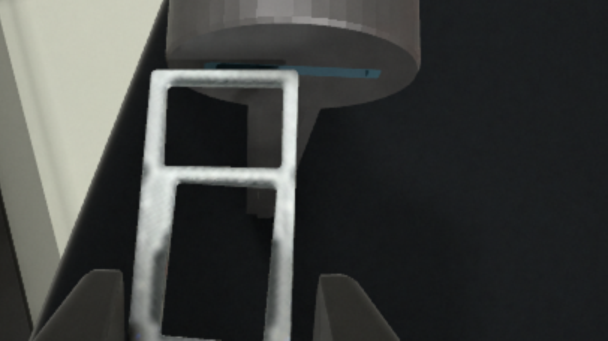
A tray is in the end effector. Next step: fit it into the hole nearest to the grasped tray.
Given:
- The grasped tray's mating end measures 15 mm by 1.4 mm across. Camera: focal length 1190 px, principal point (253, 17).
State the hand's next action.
Turn the tray 6 degrees clockwise, as seen from its tail end. Move the tray 7 mm right and 5 mm to the far side. Then guide it straight in.
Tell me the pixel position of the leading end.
(224, 70)
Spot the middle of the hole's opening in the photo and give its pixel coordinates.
(292, 70)
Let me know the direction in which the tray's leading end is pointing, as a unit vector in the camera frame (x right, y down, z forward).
[0.04, -0.93, 0.35]
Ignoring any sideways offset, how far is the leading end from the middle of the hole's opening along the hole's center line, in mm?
2 mm
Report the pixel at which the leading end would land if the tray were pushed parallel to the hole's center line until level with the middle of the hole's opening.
(225, 50)
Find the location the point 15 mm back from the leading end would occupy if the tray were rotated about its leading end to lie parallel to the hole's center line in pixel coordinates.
(217, 218)
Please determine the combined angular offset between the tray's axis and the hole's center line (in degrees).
2
